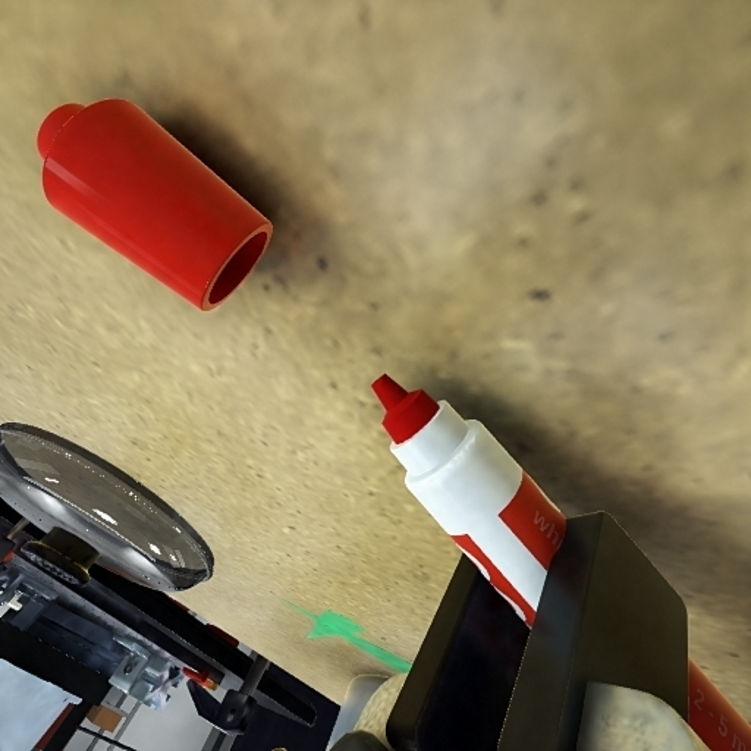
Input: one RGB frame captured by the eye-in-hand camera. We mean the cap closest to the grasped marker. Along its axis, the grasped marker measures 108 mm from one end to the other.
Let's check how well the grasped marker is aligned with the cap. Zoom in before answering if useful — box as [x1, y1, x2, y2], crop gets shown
[120, 170, 530, 580]
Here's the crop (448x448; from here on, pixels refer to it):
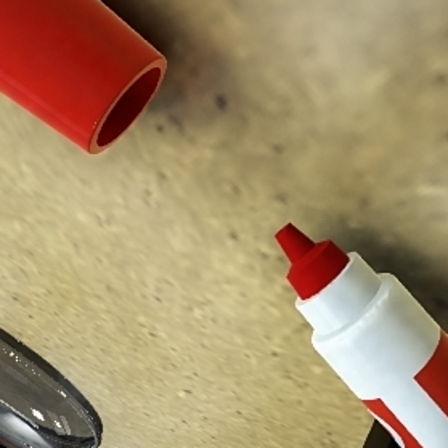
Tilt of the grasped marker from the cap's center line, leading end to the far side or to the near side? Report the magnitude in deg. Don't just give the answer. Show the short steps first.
If it were straight, the grasped marker would be seen about 100° from end-on
It's seen about 93° from end-on
Its rear end leans 100 - 93 = 7° to the near side, so its leading end points to the far side
Final answer: far side, 7°
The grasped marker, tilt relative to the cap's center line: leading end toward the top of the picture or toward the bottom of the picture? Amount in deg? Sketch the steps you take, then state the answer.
Leading end at (281, 229)
30 mm back along its center line: (410, 374)
If it were straight, that would be at (425, 340)
The difference has a component of 35.3 px toward the bottom of the picture
At about 6.31 px/mm, that's 35.3 / 6.31 = 5.6 mm
Its rear end leans asin(5.6 / 30) = 11° that way, so its leading end points toward the top of the picture
Final answer: up, 11°
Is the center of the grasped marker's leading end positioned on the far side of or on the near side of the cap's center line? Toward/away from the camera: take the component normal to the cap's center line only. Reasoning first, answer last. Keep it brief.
Leading end at (281, 229), cap at (129, 107)
Gap along the axis ≈ 27.2 mm
Pushed straight in, it lands at (132, 113)
Its miss has a component of 5.3 px to the far side
Scale that way ≈ 1.75 px/mm
Offset = 5.3 / 1.75 = 3.0 mm
Final answer: far side
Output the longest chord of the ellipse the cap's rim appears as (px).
99 px
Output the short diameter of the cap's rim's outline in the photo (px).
25 px
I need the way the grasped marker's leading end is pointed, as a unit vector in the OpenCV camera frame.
[-0.66, -0.75, -0.05]
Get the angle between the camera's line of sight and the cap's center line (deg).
77°
